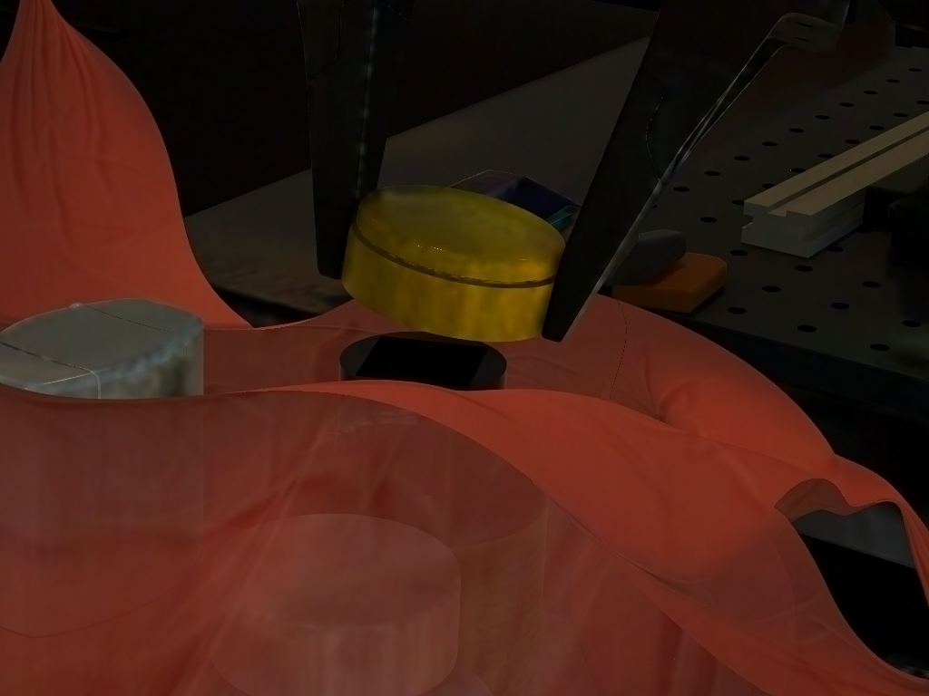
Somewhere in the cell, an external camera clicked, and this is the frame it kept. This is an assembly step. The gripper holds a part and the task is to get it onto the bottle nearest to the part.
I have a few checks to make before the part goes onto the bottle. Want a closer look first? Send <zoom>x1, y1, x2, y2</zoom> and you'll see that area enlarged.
<zoom>210, 80, 640, 510</zoom>
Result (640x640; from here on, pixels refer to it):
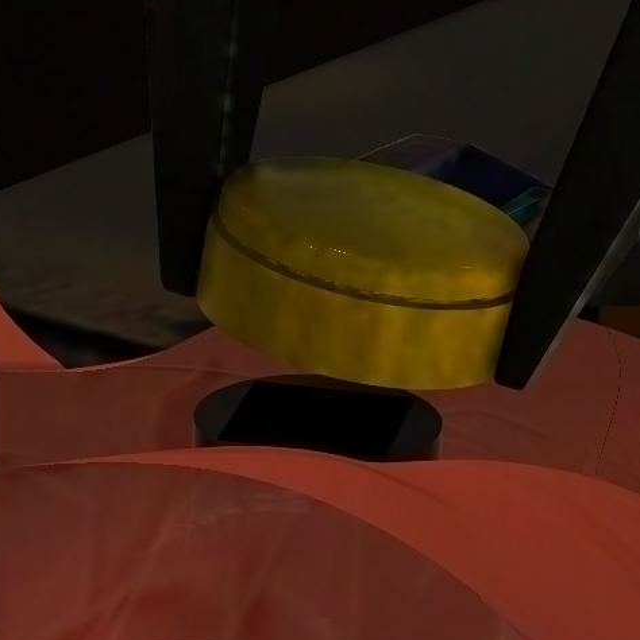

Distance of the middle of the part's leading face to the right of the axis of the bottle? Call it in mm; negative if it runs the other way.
3.9

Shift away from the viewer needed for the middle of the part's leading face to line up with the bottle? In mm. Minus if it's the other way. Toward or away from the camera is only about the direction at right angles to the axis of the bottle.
1.0

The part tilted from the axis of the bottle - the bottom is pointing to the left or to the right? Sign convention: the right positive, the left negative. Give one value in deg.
-9
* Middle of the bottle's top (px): (318, 418)
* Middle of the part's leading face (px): (353, 322)
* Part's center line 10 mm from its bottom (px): (370, 247)
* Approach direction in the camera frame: [-0.05, 0.93, 0.36]
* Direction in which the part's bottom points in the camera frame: [-0.21, 0.91, 0.37]
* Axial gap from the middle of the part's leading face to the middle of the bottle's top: 13.3 mm
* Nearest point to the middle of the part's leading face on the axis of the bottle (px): (322, 318)
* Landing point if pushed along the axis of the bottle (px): (349, 422)
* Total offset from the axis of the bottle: 4.0 mm
